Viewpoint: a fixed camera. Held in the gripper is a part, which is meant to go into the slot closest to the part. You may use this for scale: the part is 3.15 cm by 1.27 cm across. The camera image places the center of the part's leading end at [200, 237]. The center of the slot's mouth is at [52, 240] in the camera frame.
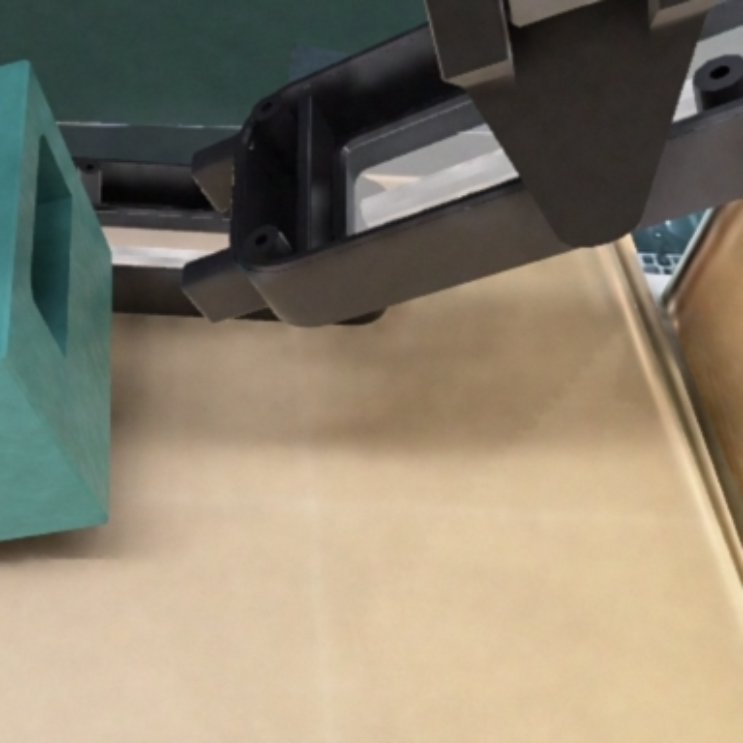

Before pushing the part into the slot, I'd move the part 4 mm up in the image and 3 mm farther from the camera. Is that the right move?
Not yet. Tilt the part's tail end 8° down in the image and 15° farther from the camera, pivoting on its leading end. Then make that move, and push it straight in.
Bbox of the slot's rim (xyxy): [29, 125, 72, 359]
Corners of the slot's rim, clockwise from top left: [40, 125], [72, 197], [65, 359], [29, 293]
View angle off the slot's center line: 74°
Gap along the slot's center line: 21 mm
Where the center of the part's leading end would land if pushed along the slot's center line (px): [53, 270]
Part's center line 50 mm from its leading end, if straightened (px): [598, 149]
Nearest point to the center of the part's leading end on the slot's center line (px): [197, 207]
